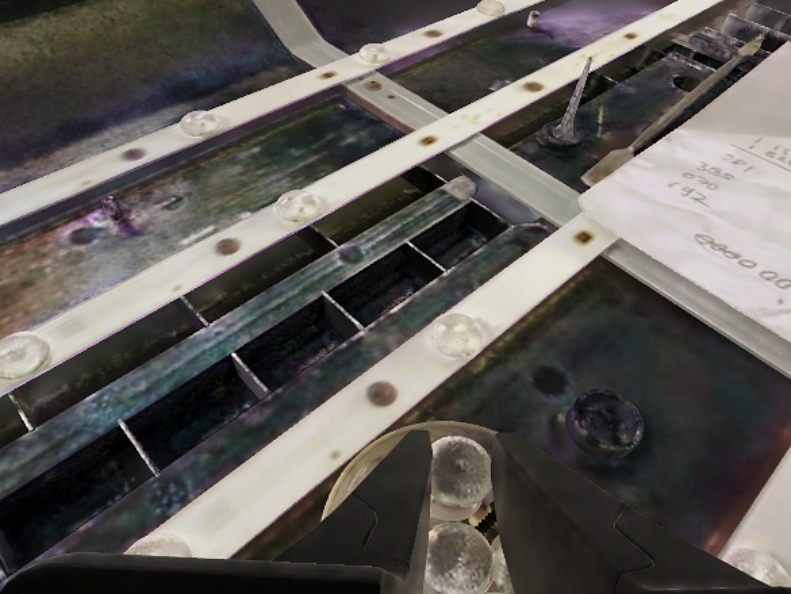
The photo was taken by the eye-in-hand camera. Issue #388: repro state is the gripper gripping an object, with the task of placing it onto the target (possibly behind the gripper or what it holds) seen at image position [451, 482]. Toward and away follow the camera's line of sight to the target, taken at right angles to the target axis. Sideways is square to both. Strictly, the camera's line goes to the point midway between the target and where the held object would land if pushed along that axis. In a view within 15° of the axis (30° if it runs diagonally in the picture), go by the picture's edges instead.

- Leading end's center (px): (456, 471)
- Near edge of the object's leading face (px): (442, 504)
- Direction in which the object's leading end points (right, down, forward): [0.01, 0.50, 0.86]
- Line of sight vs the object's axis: 19 deg
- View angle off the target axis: 23 deg
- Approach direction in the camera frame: [-0.04, 0.58, 0.81]
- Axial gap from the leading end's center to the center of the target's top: 6.1 mm
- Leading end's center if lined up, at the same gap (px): (456, 471)
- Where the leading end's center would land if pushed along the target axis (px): (452, 482)

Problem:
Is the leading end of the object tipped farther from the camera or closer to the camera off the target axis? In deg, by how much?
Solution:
Farther, 6 deg

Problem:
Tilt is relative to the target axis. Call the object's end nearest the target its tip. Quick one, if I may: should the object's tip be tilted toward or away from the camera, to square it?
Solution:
Toward
